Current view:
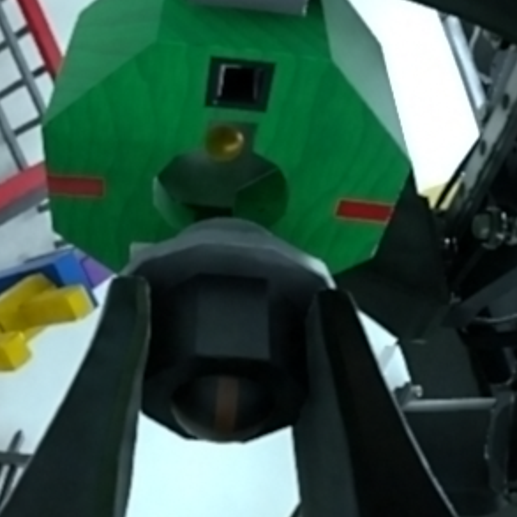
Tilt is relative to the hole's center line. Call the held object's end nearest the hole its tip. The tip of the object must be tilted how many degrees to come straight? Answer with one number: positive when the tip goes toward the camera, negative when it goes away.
+4°
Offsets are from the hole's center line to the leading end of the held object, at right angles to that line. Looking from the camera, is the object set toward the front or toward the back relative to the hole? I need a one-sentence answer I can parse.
It is set toward the back.
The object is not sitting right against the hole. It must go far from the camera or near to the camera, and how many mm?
Near to the camera, by 8 mm.
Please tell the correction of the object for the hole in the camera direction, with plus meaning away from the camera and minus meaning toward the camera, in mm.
-8 mm
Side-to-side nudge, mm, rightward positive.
-1 mm
